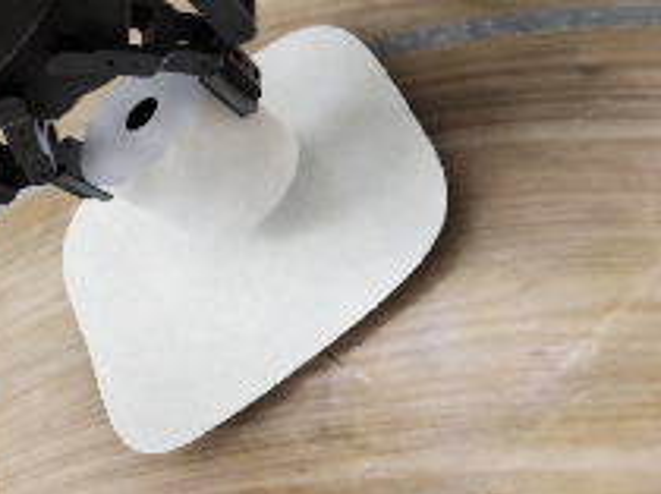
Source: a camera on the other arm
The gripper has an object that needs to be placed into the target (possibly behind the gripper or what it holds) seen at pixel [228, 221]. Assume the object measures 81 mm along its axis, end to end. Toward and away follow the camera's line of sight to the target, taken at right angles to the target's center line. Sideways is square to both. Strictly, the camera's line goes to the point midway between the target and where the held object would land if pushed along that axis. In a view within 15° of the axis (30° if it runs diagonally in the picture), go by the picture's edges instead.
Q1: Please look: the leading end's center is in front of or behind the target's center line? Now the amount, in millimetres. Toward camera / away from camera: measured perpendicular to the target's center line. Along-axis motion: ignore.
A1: Can't tell exactly from this view: somewhere between 9.0 mm in front and 3.0 mm behind. I'd look again from closer, or from another side.
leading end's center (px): x=237, y=180
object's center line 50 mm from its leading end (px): x=181, y=140
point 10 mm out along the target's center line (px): x=218, y=214
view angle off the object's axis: 45°

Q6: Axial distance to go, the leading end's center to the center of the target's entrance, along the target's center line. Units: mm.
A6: Hard to tell from this far: about 0 to 25 mm. A closer look would settle it.
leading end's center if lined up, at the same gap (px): x=209, y=208
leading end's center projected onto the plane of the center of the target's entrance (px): x=255, y=194
